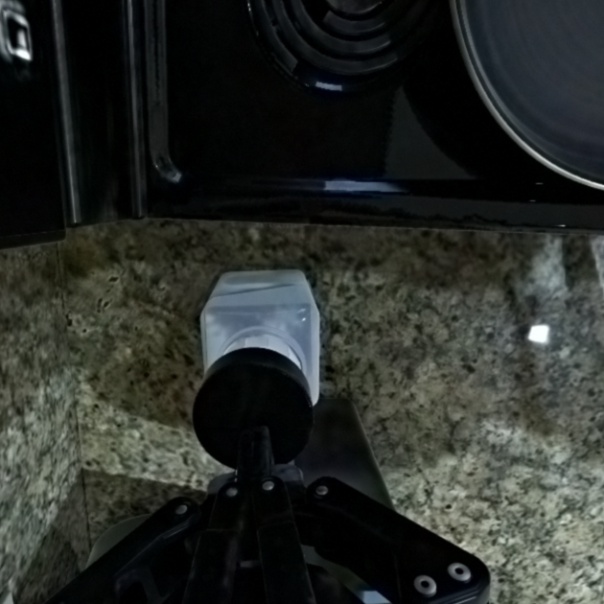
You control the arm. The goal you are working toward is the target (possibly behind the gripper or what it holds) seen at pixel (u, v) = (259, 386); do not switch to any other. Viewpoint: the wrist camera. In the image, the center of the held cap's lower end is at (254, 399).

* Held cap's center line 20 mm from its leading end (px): (252, 419)
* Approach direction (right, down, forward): [0.05, -0.35, 0.94]
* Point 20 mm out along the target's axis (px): (258, 402)
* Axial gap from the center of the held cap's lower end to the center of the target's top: 31 mm
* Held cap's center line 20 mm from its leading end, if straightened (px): (253, 419)
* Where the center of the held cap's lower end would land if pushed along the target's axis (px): (256, 374)
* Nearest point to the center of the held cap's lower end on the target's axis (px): (258, 412)
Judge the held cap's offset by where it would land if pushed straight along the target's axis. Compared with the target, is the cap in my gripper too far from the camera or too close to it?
It's too close to the camera.
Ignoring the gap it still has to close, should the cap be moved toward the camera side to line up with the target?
No
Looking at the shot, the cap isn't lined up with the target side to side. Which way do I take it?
Right
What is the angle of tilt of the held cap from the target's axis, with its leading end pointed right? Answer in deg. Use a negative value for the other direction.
1
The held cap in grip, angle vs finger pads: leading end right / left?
Right
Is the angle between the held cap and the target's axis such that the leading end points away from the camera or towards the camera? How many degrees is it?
0 degrees
